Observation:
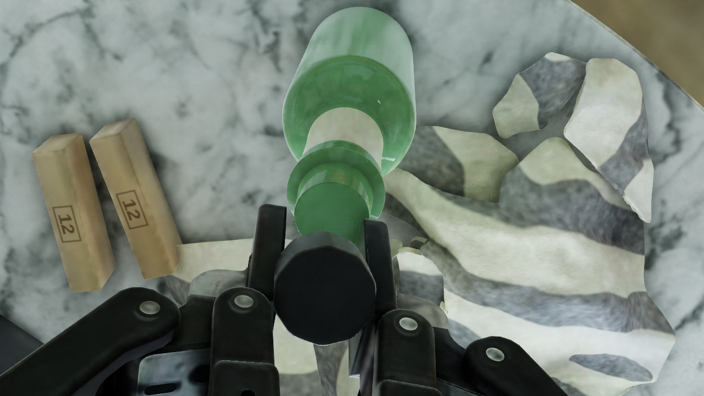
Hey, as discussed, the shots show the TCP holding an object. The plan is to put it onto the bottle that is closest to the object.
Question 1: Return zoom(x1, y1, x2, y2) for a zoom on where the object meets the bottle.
zoom(190, 160, 420, 390)
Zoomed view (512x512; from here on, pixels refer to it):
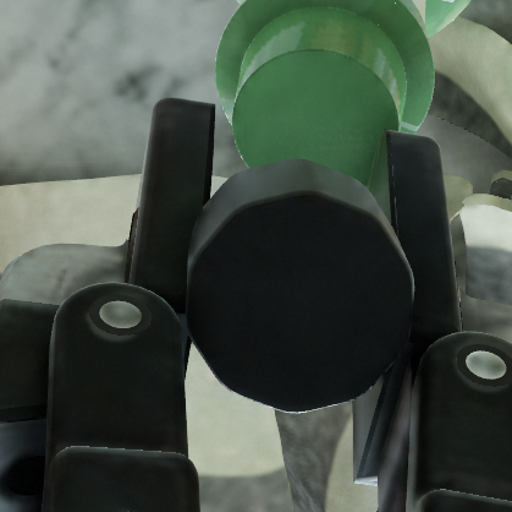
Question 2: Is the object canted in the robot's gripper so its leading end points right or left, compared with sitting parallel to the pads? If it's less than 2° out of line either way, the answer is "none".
none
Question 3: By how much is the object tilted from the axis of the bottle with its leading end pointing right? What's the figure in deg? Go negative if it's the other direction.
-5
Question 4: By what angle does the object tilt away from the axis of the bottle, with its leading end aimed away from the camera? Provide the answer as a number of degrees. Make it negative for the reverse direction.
13
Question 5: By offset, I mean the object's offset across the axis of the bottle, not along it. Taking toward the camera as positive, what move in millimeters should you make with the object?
1.7 mm
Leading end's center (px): [292, 263]
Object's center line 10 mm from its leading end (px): [296, 292]
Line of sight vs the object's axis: 17°
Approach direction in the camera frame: [0.05, -0.39, 0.92]
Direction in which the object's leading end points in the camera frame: [-0.08, -0.19, 0.98]
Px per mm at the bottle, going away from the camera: 7.6
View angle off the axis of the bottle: 25°
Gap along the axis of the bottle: 30.6 mm
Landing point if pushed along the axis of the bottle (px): [314, 140]
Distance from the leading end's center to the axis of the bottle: 1.7 mm
